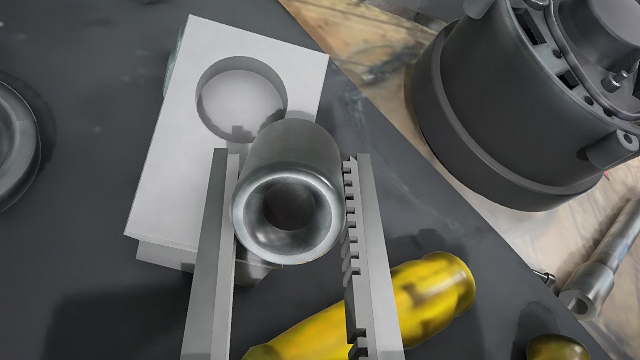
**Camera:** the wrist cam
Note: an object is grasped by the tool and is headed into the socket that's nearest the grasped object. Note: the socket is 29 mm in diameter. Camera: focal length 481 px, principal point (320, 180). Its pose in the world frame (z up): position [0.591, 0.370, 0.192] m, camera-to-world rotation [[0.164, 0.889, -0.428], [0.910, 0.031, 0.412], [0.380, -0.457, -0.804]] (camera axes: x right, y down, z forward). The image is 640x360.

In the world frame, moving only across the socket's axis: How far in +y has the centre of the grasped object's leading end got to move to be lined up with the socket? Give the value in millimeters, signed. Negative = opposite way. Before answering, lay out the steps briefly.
Move right ≈ -21.1 mm, along [0.38, 0.92, 0.10]
Move away from the camera ≈ 16.6 mm, along [-0.88, 0.32, 0.35]
y: -21.1 × 0.92 + 16.6 × 0.32 = -14.1 mm
Final answer: -14.1

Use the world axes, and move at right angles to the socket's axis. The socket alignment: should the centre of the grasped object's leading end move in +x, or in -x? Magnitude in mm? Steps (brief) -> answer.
Move right ≈ -21.1 mm, along [0.38, 0.92, 0.10]
Move away from the camera ≈ 16.6 mm, along [-0.88, 0.32, 0.35]
x: -21.1 × 0.38 + 16.6 × -0.88 = -22.6 mm
Final answer: 22.6 mm -x

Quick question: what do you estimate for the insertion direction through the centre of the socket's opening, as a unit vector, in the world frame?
[-0.29, 0.22, -0.93]

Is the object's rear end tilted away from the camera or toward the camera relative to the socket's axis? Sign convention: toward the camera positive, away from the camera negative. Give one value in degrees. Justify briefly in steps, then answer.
Leading end at (294, 162)
30 mm back along its center line: (288, 208)
If it were straight, that would be at (313, 134)
The difference has a component of 71.8 px toward the camera
At about 4.11 px/mm, that's 71.8 / 4.11 = 17.5 mm
Its rear end leans asin(17.5 / 30) = 36° that way, so its leading end points away from the camera
Final answer: 36

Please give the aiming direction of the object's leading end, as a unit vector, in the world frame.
[-0.75, 0.37, -0.56]

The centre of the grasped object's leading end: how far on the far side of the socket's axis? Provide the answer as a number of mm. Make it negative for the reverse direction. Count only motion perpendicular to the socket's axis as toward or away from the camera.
-16.6

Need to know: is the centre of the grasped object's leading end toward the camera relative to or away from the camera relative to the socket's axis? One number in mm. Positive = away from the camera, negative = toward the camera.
-16.6
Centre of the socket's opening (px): (242, 99)
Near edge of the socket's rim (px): (227, 141)
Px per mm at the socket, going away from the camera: 3.0
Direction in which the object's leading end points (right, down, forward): [0.00, -0.40, 0.92]
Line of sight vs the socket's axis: 20°
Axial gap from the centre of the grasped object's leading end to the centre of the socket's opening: 9.7 mm
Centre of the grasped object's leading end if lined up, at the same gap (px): (243, 87)
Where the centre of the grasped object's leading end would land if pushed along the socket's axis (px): (290, 168)
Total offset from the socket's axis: 26.9 mm
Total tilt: 36°
